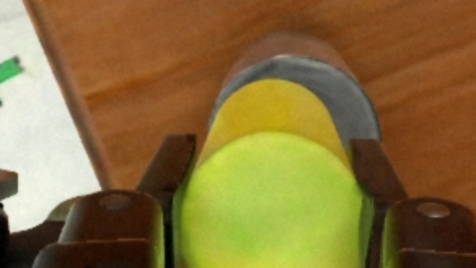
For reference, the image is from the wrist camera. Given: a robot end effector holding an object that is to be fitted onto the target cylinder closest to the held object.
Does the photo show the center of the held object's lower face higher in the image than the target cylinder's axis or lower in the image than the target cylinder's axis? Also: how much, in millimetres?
Higher, 2 mm
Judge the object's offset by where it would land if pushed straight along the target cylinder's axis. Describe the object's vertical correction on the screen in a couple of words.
Move it down
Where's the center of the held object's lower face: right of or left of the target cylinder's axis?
Left
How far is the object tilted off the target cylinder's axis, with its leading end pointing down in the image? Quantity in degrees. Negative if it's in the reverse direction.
1
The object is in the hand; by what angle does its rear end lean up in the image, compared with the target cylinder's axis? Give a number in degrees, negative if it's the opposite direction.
1
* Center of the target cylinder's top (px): (293, 143)
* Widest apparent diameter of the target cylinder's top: 176 px
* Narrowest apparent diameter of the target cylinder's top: 172 px
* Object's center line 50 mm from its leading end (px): (272, 207)
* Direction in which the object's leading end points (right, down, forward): [0.03, -0.04, 1.00]
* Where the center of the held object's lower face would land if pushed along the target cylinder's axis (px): (273, 134)
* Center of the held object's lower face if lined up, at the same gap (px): (294, 149)
